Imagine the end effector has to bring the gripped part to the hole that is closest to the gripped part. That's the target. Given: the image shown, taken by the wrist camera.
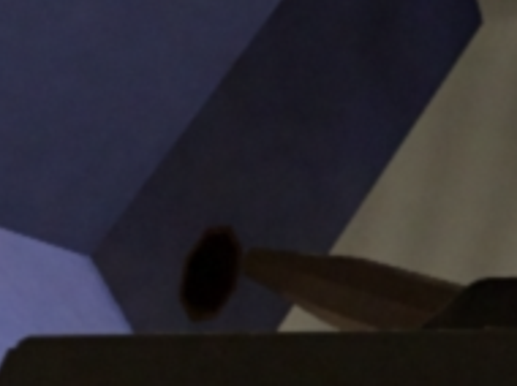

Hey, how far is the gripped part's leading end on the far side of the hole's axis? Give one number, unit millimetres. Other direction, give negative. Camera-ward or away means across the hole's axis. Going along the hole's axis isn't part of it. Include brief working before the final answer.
Leading end at x=249, y=261, hole at x=211, y=274
Gap along the axis ≈ 5.1 mm
Pushed straight in, it lands at x=207, y=247
Its miss has a component of 11.9 px towards the camera
Scale that way ≈ 5.68 px/mm
Offset = 11.9 / 5.68 = 2.1 mm
Answer: -2.1

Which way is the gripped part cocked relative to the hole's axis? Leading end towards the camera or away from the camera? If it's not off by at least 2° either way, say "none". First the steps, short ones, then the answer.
Leading end at x=249, y=261
10 mm back along its center line: x=330, y=287
If it were straight, that would be at x=337, y=288
The difference has a component of 5.9 px towards the camera
At about 5.27 px/mm, that's 5.9 / 5.27 = 1.1 mm
Its rear end leans asin(1.1 / 10) = 6° that way, so its leading end points away from the camera
Answer: away

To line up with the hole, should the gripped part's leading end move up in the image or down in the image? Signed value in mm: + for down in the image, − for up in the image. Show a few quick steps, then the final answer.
Leading end at x=249, y=261, hole at x=211, y=274
Gap along the axis ≈ 5.1 mm
Pushed straight in, it lands at x=207, y=247
Its miss has a component of 23.7 px up in the image
Scale that way ≈ 10.26 px/mm
Offset = 23.7 / 10.26 = 2.3 mm
Answer: 2.3
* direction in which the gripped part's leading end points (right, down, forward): [-0.80, -0.27, 0.54]
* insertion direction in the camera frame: [-0.85, -0.28, 0.44]
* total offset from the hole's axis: 3.1 mm
